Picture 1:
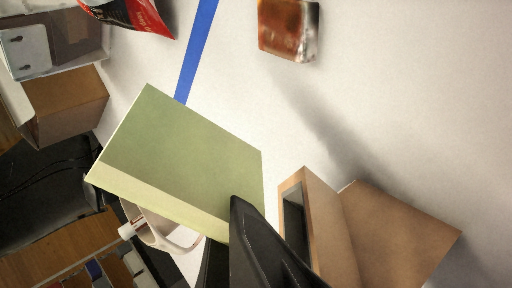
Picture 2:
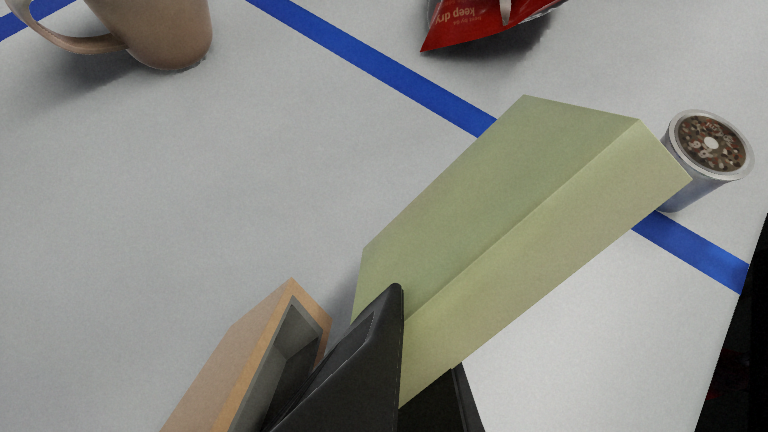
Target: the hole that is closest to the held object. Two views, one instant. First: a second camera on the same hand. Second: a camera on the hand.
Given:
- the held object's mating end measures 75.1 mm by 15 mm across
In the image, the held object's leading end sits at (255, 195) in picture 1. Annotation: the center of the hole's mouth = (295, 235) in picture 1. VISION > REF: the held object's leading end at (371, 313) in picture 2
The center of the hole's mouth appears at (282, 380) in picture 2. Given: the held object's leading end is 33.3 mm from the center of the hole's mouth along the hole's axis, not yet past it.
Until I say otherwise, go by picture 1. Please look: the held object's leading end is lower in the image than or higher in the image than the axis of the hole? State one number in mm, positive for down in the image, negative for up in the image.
-4
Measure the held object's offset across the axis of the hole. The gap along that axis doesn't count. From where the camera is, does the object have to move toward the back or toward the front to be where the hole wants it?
front
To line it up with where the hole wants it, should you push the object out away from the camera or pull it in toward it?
Pull in
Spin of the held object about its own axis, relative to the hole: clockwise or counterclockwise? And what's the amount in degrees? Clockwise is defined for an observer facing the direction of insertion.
Counterclockwise, 2 degrees
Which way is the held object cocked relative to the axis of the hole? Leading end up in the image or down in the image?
Up
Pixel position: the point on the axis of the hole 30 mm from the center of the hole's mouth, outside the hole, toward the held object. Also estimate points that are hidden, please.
(257, 207)
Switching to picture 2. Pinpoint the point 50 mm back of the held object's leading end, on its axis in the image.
(501, 203)
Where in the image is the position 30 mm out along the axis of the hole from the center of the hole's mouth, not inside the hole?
(357, 324)
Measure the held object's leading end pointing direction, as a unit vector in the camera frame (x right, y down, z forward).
[-0.72, 0.65, 0.24]
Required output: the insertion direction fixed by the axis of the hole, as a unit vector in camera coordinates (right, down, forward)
[-0.77, 0.62, 0.18]
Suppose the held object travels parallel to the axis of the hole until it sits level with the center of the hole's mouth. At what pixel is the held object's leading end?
(290, 374)
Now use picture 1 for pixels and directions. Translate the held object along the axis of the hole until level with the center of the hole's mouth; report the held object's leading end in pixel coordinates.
(297, 226)
